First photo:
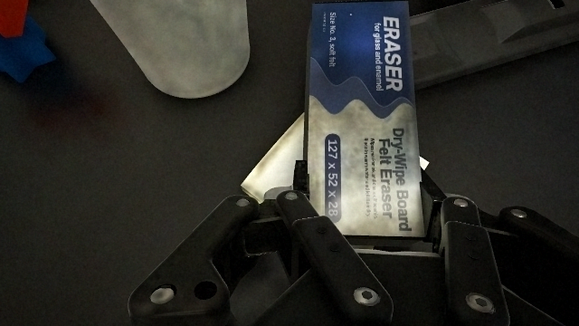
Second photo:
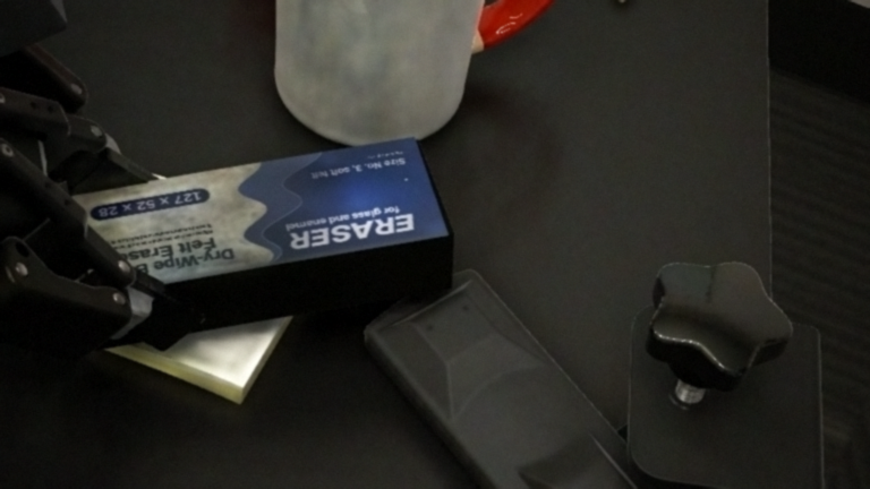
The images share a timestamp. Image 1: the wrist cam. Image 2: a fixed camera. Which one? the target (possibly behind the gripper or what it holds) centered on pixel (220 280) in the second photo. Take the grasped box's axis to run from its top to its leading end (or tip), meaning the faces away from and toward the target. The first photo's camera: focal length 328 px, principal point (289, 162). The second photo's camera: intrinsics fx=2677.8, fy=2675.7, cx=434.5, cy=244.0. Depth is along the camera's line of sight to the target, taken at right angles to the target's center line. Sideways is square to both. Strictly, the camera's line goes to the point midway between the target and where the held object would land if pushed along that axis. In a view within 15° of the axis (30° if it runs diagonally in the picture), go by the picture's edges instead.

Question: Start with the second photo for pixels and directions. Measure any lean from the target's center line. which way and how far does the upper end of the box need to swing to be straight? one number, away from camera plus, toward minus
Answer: -3°

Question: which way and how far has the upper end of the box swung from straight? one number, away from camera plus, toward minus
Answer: +3°

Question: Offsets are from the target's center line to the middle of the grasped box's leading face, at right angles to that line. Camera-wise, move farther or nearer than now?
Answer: Nearer

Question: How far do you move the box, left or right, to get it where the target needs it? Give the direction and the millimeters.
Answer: 13.9 mm left

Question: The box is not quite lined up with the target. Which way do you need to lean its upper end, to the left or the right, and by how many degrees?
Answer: To the right, 6°

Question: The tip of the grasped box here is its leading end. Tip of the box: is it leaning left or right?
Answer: Right.
